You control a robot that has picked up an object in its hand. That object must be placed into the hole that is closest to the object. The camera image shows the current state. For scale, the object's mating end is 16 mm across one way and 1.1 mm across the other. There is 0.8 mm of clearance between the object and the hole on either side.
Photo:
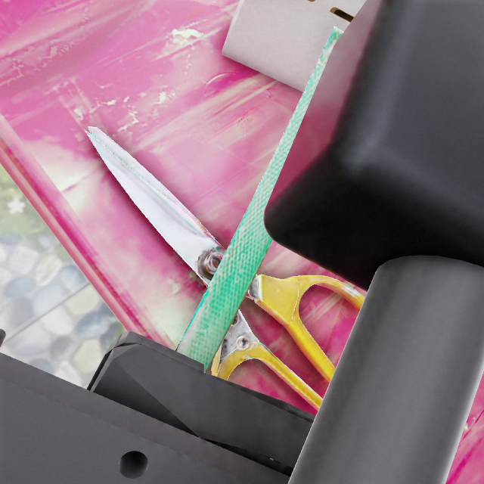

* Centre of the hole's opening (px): (352, 20)
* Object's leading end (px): (348, 36)
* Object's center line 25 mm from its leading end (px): (324, 86)
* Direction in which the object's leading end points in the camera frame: [0.44, -0.89, 0.08]
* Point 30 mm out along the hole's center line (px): (339, 77)

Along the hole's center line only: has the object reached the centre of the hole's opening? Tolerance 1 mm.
No
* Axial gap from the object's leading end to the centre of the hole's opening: 9 mm
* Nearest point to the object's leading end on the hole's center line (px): (348, 36)
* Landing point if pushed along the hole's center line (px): (352, 20)

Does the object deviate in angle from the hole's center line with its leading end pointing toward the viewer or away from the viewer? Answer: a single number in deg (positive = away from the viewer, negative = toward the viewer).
-7

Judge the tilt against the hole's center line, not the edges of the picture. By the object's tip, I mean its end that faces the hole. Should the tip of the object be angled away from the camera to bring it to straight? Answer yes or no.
yes

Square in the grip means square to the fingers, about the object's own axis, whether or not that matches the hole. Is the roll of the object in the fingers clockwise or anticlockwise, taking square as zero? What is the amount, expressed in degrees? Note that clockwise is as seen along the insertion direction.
Clockwise, 1°

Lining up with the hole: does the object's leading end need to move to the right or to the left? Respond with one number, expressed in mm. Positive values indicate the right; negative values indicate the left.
0

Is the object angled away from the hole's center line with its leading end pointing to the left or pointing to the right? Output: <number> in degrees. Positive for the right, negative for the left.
12

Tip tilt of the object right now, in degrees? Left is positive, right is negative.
-12°

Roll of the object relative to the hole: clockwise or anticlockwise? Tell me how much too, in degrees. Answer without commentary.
Anticlockwise, 3°

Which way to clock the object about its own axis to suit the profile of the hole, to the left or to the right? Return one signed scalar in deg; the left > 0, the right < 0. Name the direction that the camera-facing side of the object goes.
-3
